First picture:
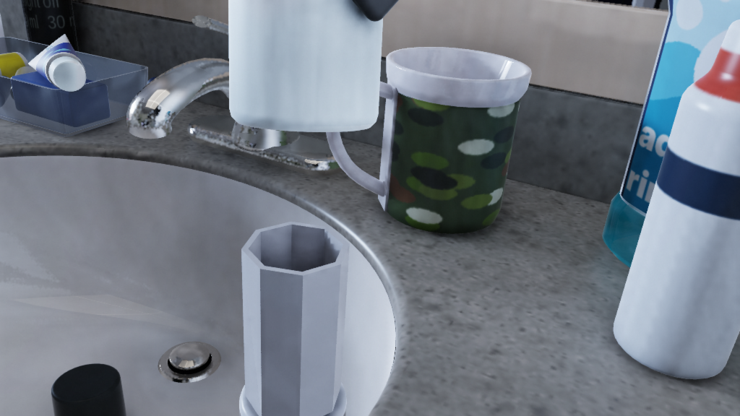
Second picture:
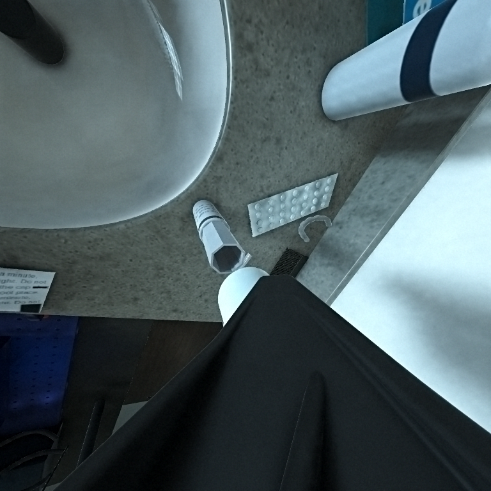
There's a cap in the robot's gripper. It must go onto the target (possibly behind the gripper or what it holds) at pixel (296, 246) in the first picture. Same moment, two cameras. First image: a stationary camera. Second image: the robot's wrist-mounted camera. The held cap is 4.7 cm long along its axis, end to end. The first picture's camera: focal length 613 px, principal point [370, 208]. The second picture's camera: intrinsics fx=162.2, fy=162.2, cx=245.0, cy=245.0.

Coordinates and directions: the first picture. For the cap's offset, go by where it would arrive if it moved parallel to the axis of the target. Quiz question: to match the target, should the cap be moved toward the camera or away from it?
Away from it

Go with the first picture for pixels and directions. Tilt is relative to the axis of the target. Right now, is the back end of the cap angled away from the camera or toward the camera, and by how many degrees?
Away from the camera, 13 degrees

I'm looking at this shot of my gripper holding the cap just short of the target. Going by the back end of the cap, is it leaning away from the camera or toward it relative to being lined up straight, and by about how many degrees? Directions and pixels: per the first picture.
Away from the camera, 13°

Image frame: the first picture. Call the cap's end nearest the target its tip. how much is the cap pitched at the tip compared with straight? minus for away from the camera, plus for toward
+13°

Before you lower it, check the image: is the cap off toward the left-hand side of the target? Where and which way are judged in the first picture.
No
